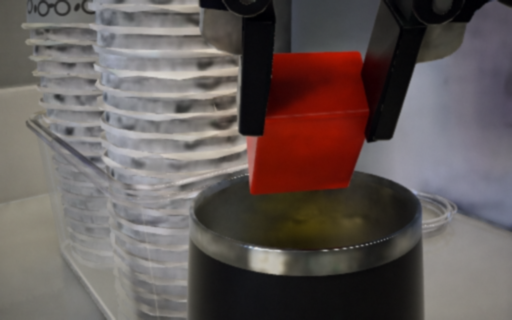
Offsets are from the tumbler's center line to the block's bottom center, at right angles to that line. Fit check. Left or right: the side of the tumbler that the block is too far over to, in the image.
Left
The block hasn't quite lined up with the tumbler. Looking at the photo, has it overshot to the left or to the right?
It has overshot to the left.
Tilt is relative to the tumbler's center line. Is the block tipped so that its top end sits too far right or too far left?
right
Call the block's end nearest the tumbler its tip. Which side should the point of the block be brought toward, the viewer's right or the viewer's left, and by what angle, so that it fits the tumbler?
The viewer's right, 8°
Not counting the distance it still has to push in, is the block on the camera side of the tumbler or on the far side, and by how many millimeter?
On the far side, 9 mm.
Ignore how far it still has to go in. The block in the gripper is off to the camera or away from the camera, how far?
Away from the camera, 9 mm.
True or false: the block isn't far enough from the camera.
False
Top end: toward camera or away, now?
toward
